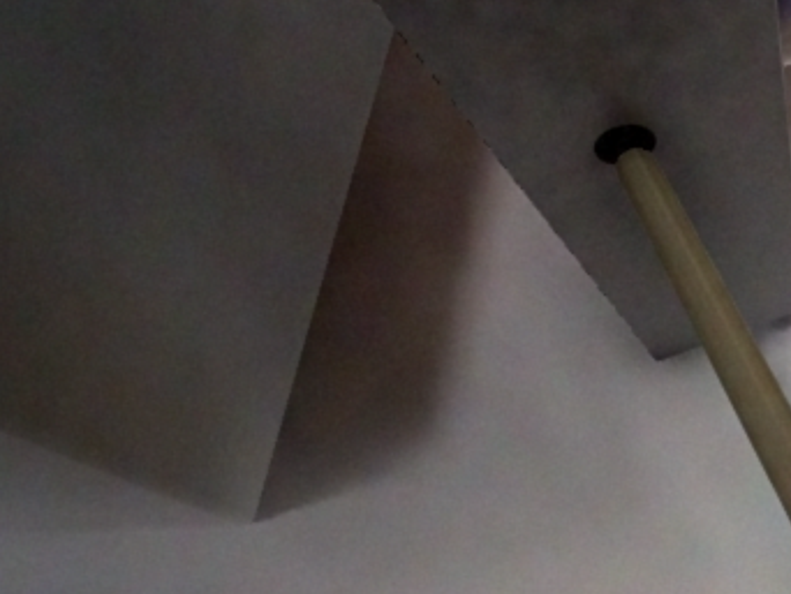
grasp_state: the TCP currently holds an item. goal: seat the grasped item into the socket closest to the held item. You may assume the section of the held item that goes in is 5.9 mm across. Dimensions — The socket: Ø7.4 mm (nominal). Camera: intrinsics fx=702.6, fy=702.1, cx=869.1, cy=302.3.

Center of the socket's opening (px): (625, 145)
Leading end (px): (631, 157)
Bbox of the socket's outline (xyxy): [596, 126, 653, 162]
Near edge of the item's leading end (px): (627, 145)
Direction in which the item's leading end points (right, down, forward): [-0.49, -0.83, 0.26]
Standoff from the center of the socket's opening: 1.6 mm
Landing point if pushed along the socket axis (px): (627, 147)
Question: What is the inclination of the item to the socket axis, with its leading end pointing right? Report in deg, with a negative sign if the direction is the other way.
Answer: -8
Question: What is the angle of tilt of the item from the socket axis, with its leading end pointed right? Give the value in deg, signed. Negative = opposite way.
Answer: -8
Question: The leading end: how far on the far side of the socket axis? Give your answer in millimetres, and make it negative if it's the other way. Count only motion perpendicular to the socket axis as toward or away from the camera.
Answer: 0.6
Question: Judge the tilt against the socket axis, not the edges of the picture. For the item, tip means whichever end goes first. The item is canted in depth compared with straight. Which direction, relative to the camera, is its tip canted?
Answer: Toward the camera
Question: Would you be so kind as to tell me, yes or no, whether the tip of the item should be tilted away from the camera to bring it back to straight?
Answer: Yes
